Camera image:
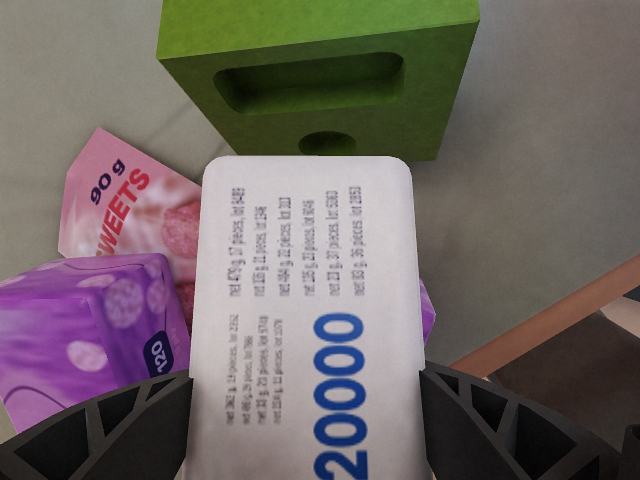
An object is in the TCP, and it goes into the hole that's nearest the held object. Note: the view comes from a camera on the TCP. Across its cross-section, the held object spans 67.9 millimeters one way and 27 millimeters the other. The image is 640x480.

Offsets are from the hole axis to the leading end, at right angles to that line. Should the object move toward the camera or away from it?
away

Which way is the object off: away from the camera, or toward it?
toward

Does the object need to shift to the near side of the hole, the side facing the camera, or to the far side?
far

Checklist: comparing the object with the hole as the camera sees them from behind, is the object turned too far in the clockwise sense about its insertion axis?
Yes
